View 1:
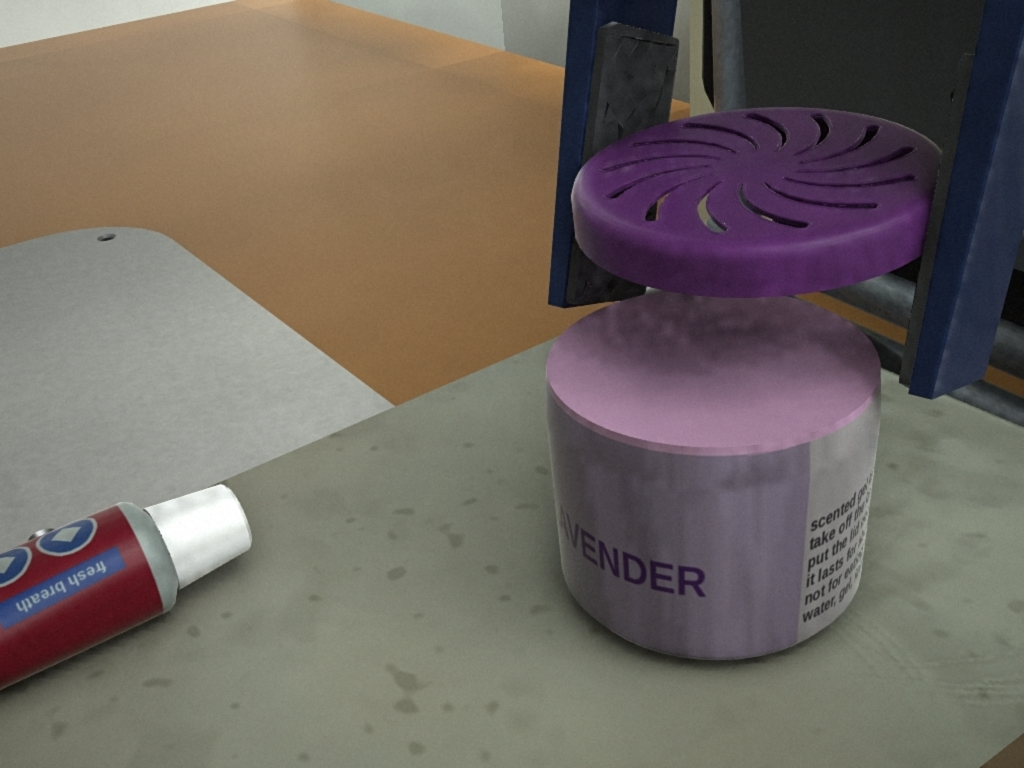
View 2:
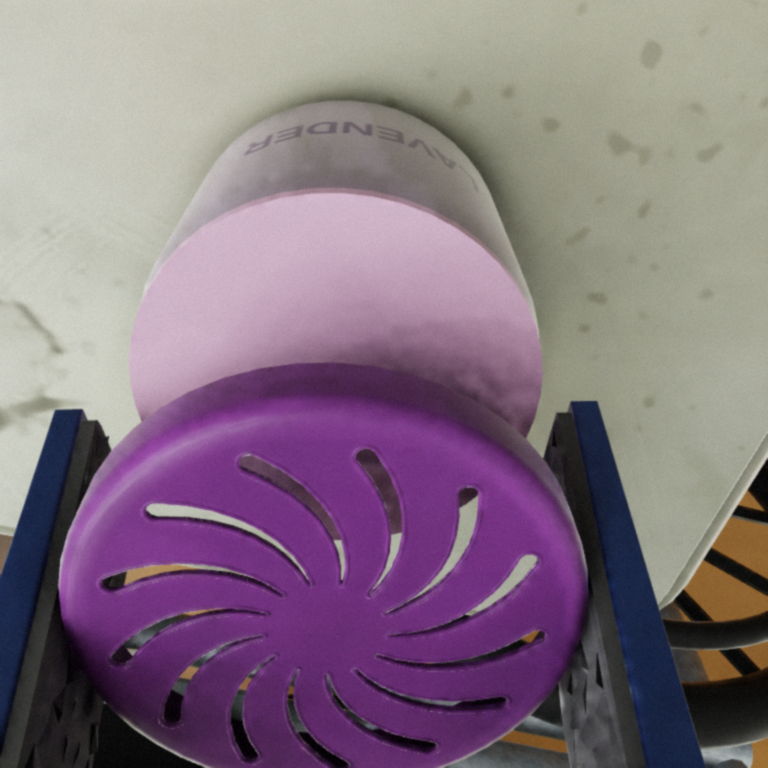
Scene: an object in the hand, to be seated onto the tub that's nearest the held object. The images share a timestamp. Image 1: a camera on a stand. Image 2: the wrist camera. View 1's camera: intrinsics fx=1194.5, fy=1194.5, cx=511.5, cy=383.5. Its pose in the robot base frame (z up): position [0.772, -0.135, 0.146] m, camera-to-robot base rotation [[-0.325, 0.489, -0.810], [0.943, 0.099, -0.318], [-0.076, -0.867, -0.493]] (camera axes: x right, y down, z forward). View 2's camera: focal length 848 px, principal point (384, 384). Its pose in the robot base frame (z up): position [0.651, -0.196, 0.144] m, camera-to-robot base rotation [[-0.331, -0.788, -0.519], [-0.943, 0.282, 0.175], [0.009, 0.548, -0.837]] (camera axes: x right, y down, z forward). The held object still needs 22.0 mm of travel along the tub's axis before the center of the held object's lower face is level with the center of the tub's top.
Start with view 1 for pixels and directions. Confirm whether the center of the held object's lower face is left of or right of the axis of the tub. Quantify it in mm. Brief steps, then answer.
Leading end at (756, 212), tub at (709, 358)
Gap along the axis ≈ 22.0 mm
Pushed straight on, it lands at (753, 326)
Its miss has a component of 42.7 px right
Scale that way ≈ 5.76 px/mm
Offset = 42.7 / 5.76 = 7.4 mm
Answer: right, 7.4 mm
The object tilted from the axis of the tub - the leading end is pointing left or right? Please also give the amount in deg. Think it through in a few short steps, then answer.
Leading end at (756, 212)
10 mm back along its center line: (755, 156)
If it were straight, that would be at (757, 156)
The difference has a component of 2.6 px left
At about 6.12 px/mm, that's 2.6 / 6.12 = 0.4 mm
Its rear end leans asin(0.4 / 10) = 2° that way, so its leading end points right
Answer: right, 2 degrees
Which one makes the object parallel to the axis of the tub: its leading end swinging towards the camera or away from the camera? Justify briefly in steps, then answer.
If it were straight, the object would be seen about 68° from end-on
It's seen about 66° from end-on
Its rear end leans 68 - 66 = 2° towards the camera, so its leading end points away from the camera
Answer: towards
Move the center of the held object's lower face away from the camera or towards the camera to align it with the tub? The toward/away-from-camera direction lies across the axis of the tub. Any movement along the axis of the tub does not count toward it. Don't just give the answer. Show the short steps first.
View 1: leading end at (756, 212), tub at (709, 358)
View 2: leading end at (328, 580), tub at (336, 389)
Let g be the gap along the axis, d the offset away from view 1's camera, and s the offset to the right in view 1
s ≈ 7.4 mm
In view 1 it looks 25.0 mm out along the axis: 0.88 g + 0.48 d - 0.01 s = 25.0
In view 2 it looks 0.5 mm across the axis (right is positive): 0.56 d - 0.83 s = 0.5
Solving: g = 22.0 mm, d = 11.9 mm
Answer: towards
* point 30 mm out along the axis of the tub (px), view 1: (710, 194)
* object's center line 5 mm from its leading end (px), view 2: (327, 609)
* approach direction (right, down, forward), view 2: [-0.01, -0.55, 0.84]
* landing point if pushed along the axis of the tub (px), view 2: (335, 469)
